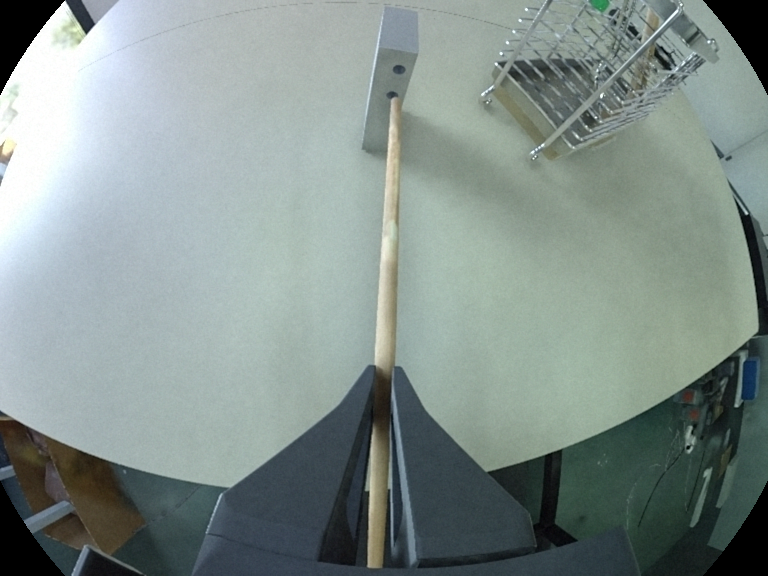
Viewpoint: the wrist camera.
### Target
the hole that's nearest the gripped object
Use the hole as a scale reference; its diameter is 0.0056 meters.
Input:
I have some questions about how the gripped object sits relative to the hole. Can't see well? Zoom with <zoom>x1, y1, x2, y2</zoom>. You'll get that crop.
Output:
<zoom>340, 70, 440, 170</zoom>
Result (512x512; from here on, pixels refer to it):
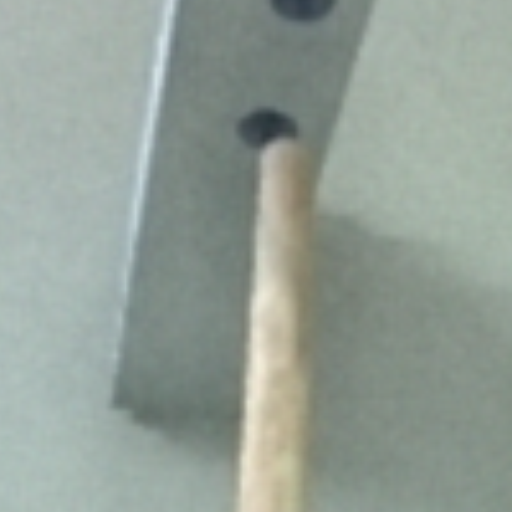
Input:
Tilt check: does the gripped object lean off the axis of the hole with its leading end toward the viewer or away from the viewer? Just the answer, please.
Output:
toward
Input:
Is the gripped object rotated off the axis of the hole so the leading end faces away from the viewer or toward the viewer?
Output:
toward
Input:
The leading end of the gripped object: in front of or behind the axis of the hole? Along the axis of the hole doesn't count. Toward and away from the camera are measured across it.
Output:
in front
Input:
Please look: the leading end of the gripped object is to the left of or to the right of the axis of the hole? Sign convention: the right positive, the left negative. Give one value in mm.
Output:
1.8
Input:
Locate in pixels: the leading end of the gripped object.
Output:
(287, 153)
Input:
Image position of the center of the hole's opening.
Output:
(268, 130)
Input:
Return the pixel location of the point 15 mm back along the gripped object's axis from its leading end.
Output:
(282, 285)
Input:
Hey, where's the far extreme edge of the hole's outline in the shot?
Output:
(266, 151)
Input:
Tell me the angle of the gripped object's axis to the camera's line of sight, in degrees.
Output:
50.6°
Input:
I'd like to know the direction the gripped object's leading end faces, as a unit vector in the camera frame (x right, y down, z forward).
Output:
[0.04, -1.00, 0.05]
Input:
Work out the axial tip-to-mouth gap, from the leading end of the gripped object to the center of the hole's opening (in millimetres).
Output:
5.3 mm
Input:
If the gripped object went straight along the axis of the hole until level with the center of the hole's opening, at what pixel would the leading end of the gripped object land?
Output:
(289, 116)
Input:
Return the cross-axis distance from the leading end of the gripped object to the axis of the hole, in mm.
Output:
2.8 mm
